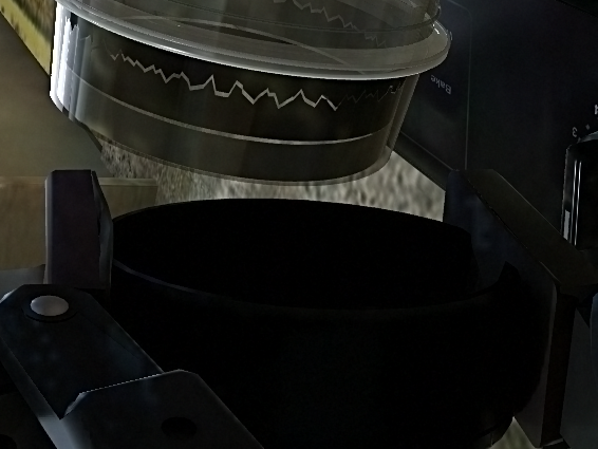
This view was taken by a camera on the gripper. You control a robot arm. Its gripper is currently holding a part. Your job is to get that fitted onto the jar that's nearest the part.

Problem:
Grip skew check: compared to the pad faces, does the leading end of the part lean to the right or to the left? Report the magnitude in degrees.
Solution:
0°
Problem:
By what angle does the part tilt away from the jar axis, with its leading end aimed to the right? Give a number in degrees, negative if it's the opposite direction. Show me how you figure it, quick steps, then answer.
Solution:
Leading end at [296, 244]
10 mm back along its center line: [294, 317]
If it were straight, that would be at [281, 309]
The difference has a component of 14.2 px to the right
At about 7.72 px/mm, that's 14.2 / 7.72 = 1.8 mm
Its back end leans asin(1.8 / 10) = 10° that way, so its leading end points to the left
=> -10
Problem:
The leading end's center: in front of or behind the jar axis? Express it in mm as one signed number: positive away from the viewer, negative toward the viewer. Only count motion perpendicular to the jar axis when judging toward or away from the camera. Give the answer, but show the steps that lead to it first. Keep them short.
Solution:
Leading end at [296, 244], jar at [217, 109]
Gap along the axis ≈ 11.4 mm
Pushed straight on, it lands at [315, 165]
Its miss has a component of 32.8 px toward the viewer
Scale that way ≈ 2.6 px/mm
Offset = 32.8 / 2.6 = 12.6 mm
=> -12.6
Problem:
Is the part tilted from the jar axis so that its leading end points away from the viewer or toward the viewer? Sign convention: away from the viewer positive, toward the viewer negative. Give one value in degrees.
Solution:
+11
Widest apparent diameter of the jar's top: 348 px
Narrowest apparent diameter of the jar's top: 118 px
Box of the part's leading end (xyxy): [89, 197, 520, 311]
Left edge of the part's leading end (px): [92, 230]
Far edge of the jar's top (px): [235, 60]
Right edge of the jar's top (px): [393, 149]
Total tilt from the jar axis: 15°
